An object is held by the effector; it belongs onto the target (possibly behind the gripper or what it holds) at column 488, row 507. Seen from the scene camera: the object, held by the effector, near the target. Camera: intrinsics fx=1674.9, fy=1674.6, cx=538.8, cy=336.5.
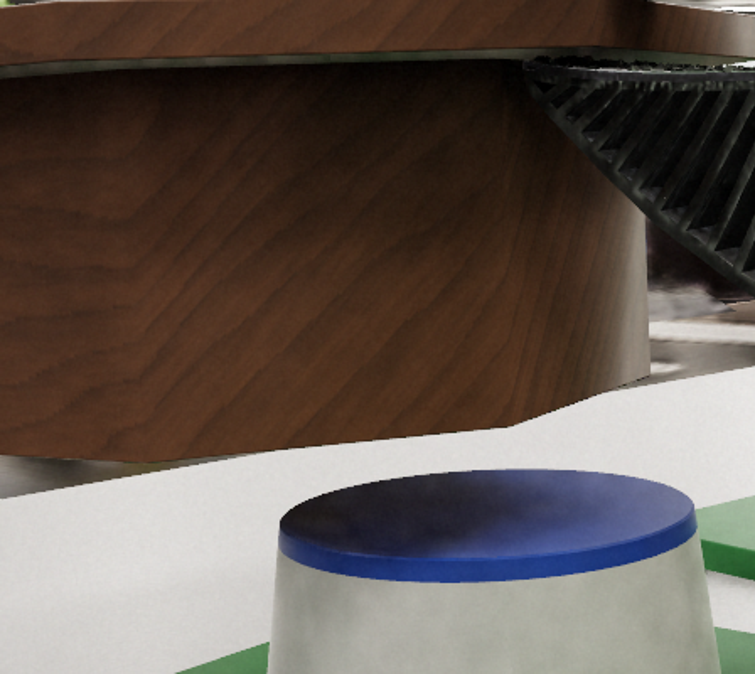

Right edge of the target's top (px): (692, 496)
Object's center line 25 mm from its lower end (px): (253, 218)
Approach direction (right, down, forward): [0.04, 0.99, 0.11]
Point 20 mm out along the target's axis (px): (482, 369)
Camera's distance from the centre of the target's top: 24.1 cm
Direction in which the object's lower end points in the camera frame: [0.05, 0.99, 0.11]
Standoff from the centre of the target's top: 17.3 mm
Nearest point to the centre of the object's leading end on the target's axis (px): (483, 388)
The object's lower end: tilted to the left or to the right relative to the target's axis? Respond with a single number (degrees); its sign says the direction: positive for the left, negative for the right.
-1
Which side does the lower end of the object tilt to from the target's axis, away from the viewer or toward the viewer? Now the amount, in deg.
0°
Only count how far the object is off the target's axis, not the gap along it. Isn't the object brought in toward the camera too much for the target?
No
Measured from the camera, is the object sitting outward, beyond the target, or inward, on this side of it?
Outward
